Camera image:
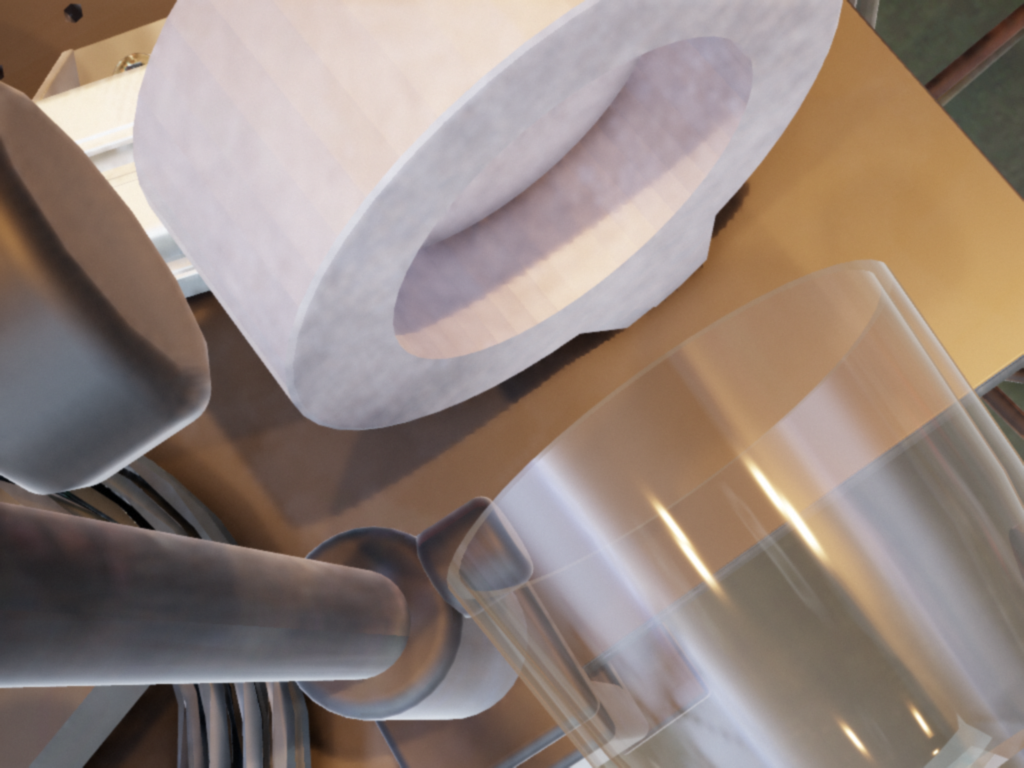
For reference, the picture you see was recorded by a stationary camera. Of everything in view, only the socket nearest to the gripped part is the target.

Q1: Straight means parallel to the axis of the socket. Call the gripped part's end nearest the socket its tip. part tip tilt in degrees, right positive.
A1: 3

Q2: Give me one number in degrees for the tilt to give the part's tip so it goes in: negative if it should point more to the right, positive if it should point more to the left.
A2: +3°

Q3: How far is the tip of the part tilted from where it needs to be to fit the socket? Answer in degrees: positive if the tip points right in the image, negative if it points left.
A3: +3°

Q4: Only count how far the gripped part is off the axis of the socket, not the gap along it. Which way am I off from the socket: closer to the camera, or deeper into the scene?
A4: Closer to the camera.

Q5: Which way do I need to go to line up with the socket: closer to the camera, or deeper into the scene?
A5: Deeper into the scene.

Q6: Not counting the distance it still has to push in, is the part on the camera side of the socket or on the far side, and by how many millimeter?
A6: On the camera side, 34.5 mm.

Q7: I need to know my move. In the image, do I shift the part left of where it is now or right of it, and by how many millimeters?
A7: Right of it, 11.8 mm

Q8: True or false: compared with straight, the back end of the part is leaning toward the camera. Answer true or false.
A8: true

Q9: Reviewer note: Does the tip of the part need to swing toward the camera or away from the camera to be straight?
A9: The tip needs to swing 2° toward the camera.

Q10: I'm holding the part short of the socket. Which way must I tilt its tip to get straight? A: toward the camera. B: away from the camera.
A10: A
